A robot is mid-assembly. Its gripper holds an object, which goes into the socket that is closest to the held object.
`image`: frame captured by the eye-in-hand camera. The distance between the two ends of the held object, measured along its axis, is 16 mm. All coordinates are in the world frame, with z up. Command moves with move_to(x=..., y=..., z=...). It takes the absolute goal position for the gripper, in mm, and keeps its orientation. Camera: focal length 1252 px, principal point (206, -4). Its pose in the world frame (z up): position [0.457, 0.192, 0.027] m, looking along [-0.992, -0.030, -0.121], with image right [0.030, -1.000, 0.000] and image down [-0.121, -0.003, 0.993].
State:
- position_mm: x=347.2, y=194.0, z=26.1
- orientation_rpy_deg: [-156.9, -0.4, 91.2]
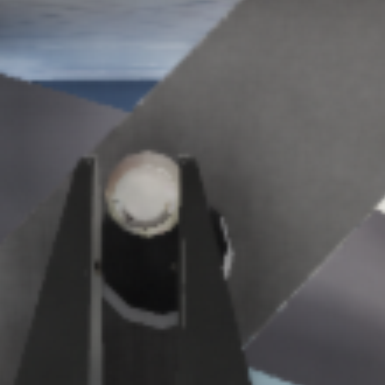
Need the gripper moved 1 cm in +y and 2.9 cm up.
move_to(x=347.2, y=204.0, z=55.1)
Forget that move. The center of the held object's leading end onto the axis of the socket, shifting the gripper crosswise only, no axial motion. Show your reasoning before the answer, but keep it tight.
Now at x=347.2, y=194.0, z=26.1
Move by x=0.0, y=-1.2, z=5.8
x: 347.2 + 0.0 = 347.2
y: 194.0 - 1.2 = 192.8
z: 26.1 + 5.8 = 31.9
=> move_to(x=347.2, y=192.8, z=31.9)
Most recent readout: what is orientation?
[-156.9, -0.4, 91.2]
